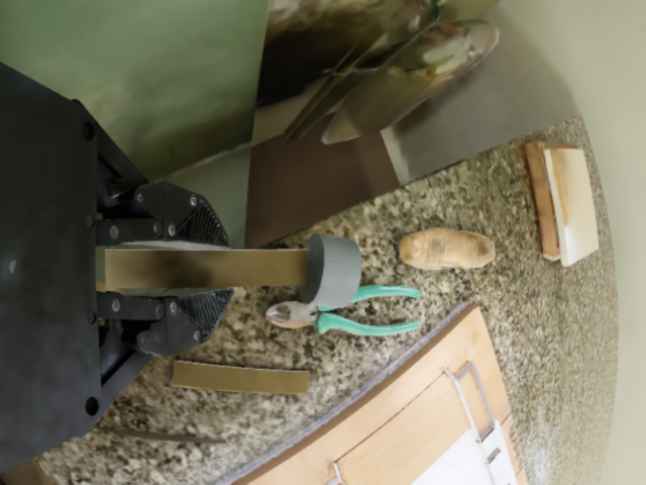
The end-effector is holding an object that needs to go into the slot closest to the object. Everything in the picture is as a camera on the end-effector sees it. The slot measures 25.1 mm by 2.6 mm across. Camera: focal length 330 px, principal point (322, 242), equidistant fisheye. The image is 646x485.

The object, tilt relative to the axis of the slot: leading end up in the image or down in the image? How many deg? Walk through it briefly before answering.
Leading end at (308, 266)
50 mm back along its center line: (235, 268)
If it were straight, that would be at (236, 255)
The difference has a component of 12.3 px down in the image
At about 1.56 px/mm, that's 12.3 / 1.56 = 7.9 mm
Its tail end leans asin(7.9 / 50) = 9° that way, so its leading end points up in the image
So: Up, 9°
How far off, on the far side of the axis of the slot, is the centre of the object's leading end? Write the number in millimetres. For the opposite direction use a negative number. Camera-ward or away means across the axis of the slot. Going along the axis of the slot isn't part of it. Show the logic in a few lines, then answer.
Leading end at (308, 266), slot at (310, 268)
Gap along the axis ≈ 5.5 mm
Pushed straight in, it lands at (316, 267)
Its miss has a component of 6.2 px closer to the camera
Scale that way ≈ 0.49 px/mm
Offset = 6.2 / 0.49 = 12.7 mm
So: -12.7
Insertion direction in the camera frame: [0.92, 0.16, 0.36]
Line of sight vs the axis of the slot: 70°
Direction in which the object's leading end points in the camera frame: [0.93, 0.00, 0.37]
